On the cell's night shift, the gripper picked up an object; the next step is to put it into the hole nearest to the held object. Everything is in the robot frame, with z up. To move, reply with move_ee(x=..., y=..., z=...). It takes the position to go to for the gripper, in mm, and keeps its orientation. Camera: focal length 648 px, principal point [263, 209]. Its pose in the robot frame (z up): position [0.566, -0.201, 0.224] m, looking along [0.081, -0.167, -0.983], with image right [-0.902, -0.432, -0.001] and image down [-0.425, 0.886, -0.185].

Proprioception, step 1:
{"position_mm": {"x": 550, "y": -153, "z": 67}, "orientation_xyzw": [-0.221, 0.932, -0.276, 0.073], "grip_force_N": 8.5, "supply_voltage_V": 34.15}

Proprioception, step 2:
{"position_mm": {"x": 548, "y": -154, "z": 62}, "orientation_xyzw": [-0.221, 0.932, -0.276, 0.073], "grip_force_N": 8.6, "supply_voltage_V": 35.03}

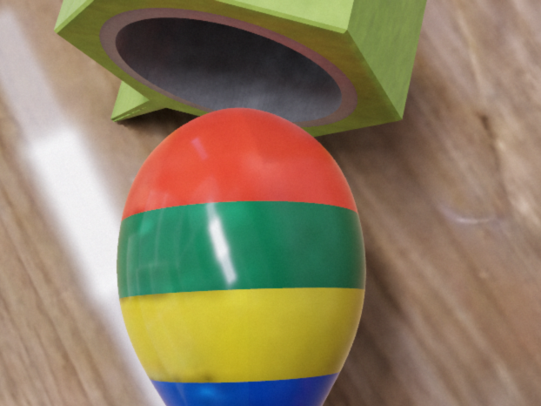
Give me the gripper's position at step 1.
{"x": 550, "y": -153, "z": 67}

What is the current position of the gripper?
{"x": 548, "y": -154, "z": 62}

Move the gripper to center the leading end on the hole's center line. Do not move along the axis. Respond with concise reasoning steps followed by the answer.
Now at {"x": 548, "y": -154, "z": 62}
Move by {"x": 4, "y": 1, "z": -3}
x: 548 + 4 = 552
y: -154 + 1 = -153
z: 62 - 3 = 59
So: move_ee(x=552, y=-153, z=59)
